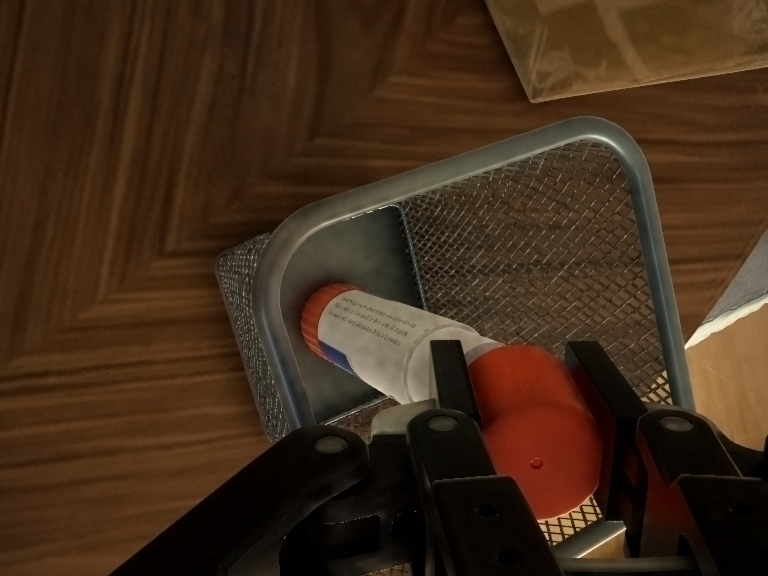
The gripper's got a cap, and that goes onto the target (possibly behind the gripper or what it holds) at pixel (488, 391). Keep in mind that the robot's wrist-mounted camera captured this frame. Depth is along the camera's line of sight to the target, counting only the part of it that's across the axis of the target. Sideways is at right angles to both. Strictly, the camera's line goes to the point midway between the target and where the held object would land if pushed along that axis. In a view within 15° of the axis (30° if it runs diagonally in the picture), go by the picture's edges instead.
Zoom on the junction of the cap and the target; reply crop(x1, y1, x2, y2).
crop(290, 210, 630, 550)
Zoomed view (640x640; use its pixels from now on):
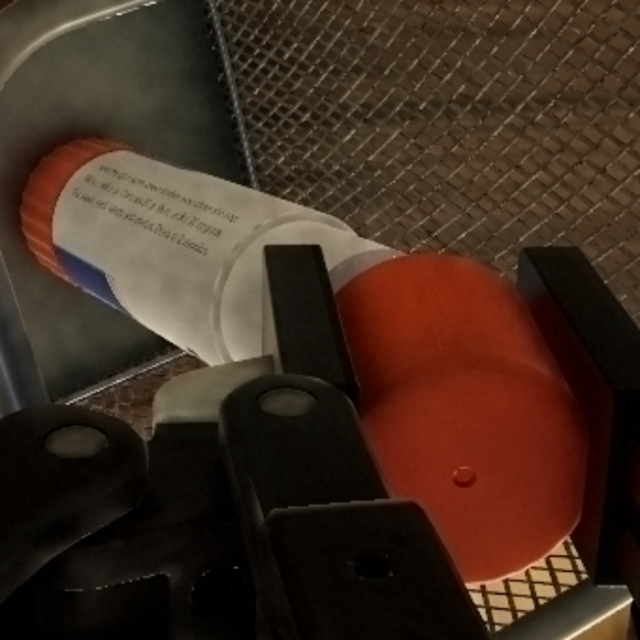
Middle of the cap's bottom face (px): (422, 358)
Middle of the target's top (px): (373, 340)
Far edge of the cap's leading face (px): (515, 413)
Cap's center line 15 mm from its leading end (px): (445, 423)
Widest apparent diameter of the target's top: 186 px
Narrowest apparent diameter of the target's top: 152 px
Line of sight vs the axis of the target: 36°
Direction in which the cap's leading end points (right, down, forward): [0.00, -0.32, 0.95]
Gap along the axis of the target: 11 mm
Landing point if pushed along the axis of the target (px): (373, 336)
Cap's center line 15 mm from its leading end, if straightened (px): (503, 394)
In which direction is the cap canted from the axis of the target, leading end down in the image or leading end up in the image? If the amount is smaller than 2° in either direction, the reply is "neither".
Up
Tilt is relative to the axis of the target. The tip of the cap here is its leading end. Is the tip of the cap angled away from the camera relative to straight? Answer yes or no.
yes
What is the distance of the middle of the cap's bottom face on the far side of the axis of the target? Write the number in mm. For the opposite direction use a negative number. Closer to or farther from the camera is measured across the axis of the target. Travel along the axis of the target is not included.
0
